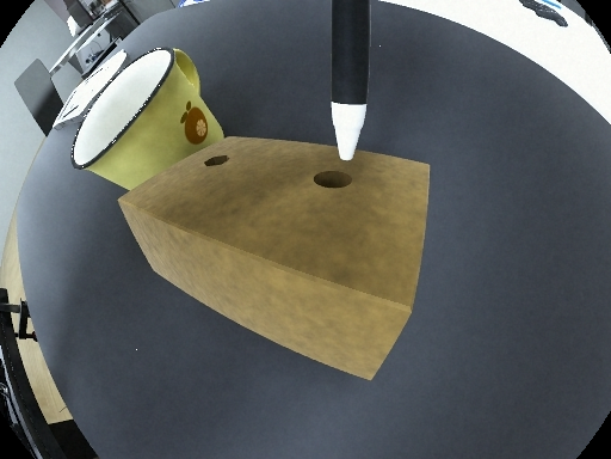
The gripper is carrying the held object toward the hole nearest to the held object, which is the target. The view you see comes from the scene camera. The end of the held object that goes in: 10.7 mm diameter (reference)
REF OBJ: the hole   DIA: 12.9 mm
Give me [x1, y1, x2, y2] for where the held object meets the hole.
[250, 50, 450, 250]
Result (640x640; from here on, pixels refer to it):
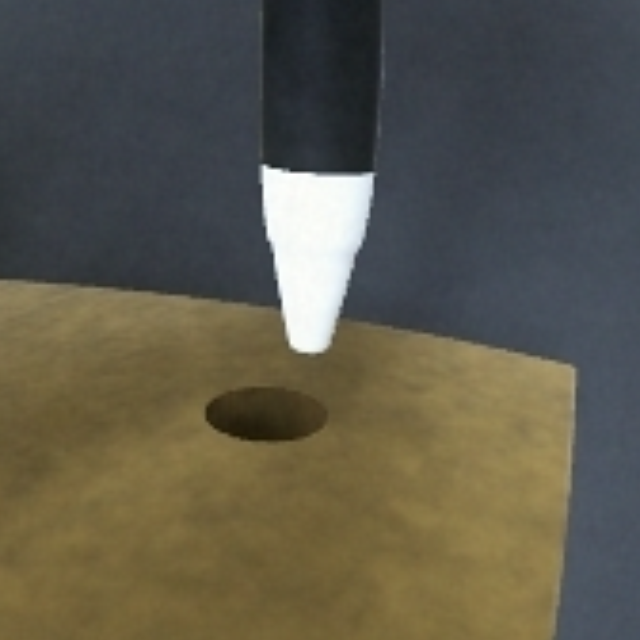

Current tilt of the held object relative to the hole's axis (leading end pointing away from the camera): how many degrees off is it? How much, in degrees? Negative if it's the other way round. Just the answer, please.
0.8

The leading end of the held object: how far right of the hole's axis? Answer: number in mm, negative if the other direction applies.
4.1

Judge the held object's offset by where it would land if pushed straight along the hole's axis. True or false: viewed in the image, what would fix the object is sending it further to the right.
False
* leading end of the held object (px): (308, 346)
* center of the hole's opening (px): (266, 412)
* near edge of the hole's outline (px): (263, 442)
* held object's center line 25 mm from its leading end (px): (320, 94)
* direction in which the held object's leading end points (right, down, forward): [0.02, 0.78, 0.63]
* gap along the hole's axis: 7.4 mm
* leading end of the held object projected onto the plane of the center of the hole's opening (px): (305, 413)
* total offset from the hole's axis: 4.1 mm
